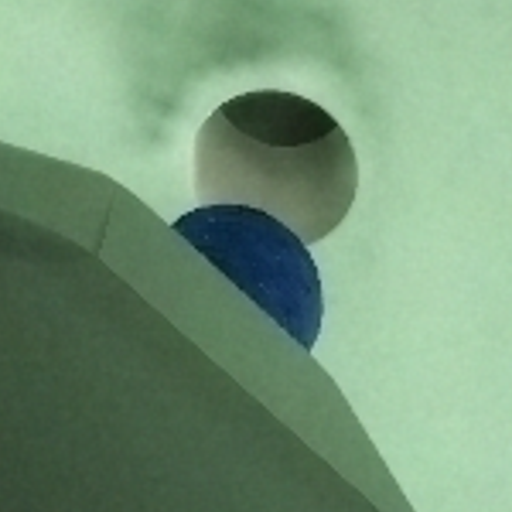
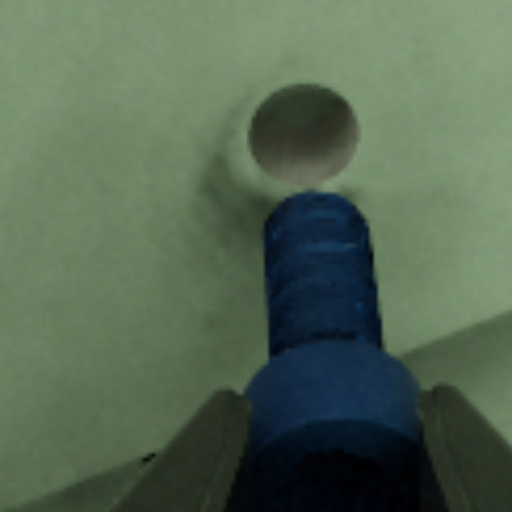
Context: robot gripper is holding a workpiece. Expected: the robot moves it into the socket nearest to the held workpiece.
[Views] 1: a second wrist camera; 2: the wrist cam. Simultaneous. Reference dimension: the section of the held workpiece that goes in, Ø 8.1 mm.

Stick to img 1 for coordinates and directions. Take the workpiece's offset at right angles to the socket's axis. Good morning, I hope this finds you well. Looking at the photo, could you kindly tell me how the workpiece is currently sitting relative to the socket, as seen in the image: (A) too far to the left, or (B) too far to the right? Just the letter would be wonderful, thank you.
A
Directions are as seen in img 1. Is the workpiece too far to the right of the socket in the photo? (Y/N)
N
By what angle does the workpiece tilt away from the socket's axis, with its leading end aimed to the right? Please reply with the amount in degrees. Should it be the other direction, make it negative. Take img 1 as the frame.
+8
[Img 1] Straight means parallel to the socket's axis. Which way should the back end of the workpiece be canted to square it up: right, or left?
It should be canted right.
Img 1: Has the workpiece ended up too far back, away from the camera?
No
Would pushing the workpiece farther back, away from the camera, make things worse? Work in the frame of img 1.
No
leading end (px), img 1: [233, 293]
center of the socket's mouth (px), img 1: [272, 171]
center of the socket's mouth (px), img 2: [304, 136]
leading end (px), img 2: [316, 234]
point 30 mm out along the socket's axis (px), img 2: [331, 298]
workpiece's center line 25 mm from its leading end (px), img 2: [335, 460]
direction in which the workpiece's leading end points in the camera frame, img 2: [-0.05, -0.54, 0.84]
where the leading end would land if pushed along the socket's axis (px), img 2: [303, 154]
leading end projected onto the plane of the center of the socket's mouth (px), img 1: [253, 148]
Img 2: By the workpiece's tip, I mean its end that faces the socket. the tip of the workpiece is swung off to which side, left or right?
right
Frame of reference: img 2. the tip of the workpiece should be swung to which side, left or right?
left
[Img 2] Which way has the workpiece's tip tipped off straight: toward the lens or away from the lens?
Toward the lens, by 11°.
